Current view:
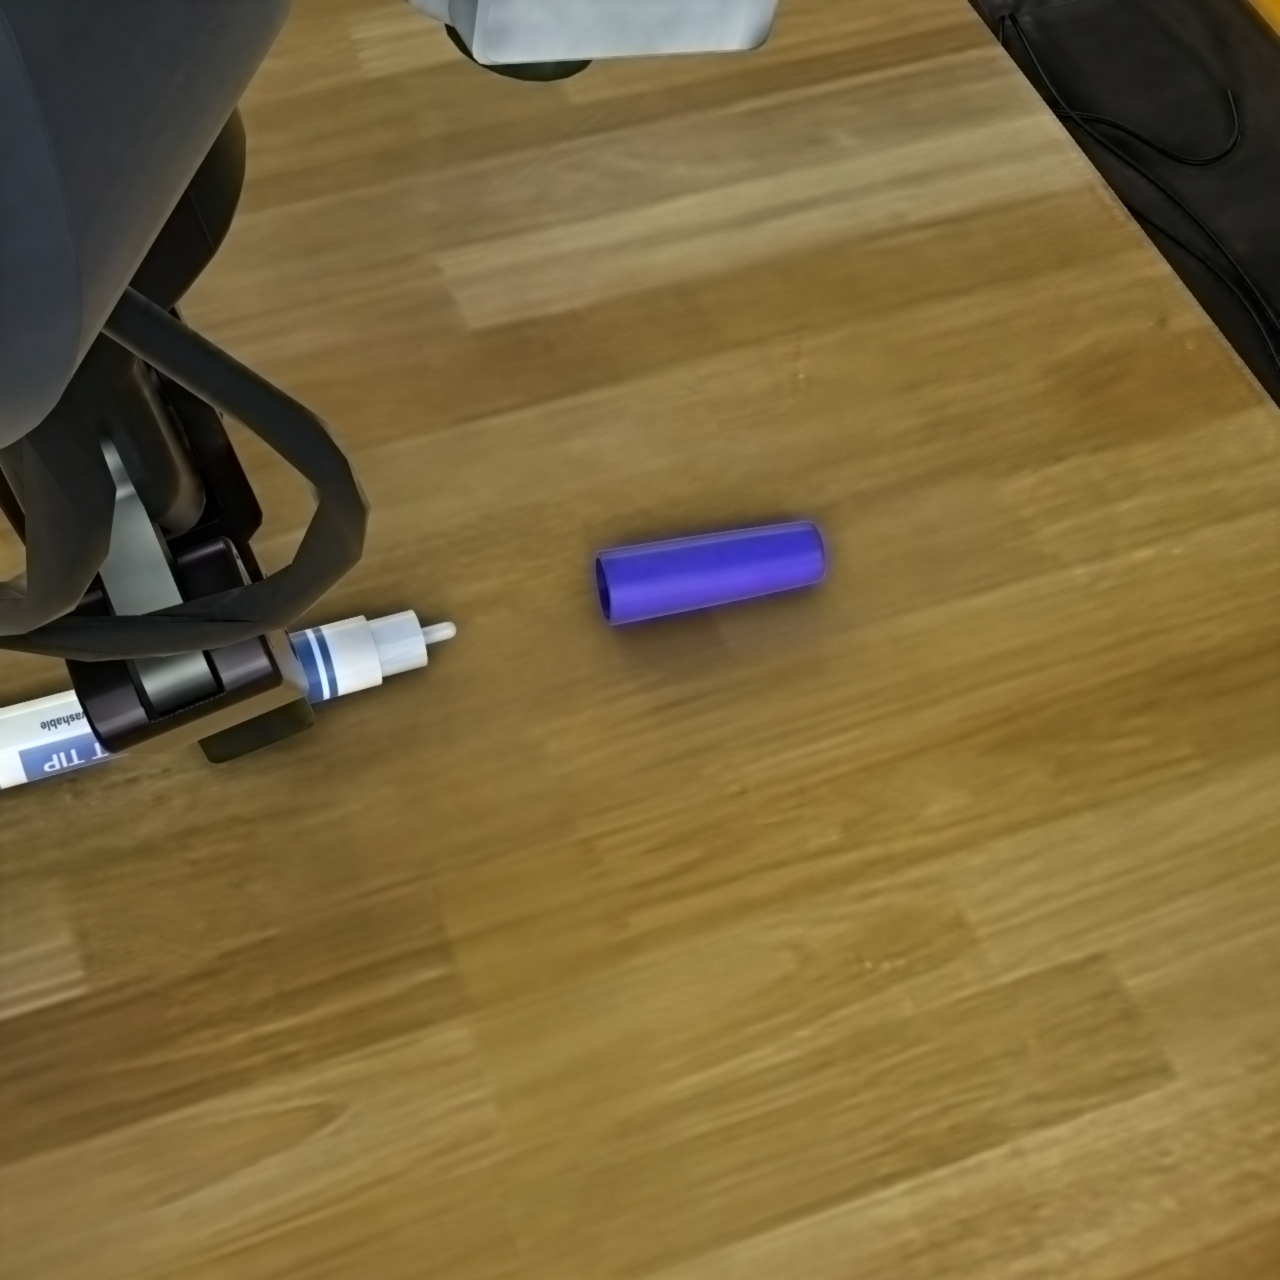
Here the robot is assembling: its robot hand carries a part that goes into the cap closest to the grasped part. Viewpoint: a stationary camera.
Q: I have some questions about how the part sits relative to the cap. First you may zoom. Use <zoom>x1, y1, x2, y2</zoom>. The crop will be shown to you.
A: <zoom>220, 360, 710, 850</zoom>
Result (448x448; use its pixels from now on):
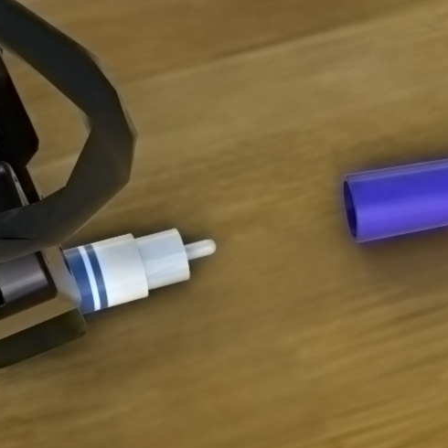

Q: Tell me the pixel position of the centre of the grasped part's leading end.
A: (216, 244)

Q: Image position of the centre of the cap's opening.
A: (350, 208)

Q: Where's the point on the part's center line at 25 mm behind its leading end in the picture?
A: (104, 274)

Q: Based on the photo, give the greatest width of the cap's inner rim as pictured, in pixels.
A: 58 px

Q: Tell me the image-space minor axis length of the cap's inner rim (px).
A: 9 px

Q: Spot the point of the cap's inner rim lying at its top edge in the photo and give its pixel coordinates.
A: (345, 180)

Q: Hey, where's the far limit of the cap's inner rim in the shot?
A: (346, 209)

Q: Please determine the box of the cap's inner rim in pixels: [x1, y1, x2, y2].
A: [343, 180, 357, 237]

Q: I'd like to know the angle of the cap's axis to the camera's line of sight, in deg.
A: 81.4°

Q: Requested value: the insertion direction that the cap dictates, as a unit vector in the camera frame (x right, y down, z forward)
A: [0.97, -0.18, 0.16]

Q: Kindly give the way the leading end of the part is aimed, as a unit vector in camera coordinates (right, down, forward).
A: [0.93, -0.26, 0.26]

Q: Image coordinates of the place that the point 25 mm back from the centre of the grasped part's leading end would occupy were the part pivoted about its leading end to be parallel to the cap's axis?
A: (101, 265)

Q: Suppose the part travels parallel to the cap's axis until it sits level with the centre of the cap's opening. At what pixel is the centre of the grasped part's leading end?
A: (351, 220)

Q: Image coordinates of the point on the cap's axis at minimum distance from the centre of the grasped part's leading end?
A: (214, 233)

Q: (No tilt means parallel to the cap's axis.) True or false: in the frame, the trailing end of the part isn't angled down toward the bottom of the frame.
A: False

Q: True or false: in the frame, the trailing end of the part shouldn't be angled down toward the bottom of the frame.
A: True

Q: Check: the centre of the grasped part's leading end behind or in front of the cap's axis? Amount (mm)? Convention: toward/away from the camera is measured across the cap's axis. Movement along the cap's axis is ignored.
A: behind, 1.4 mm

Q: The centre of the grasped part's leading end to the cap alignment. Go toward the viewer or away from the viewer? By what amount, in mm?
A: toward, 1.4 mm

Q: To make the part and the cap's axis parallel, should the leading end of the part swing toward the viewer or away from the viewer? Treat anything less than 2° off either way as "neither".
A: toward

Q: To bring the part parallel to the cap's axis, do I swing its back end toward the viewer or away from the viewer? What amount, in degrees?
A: away, 5.8°

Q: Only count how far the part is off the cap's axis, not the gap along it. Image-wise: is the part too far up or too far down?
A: Too far down
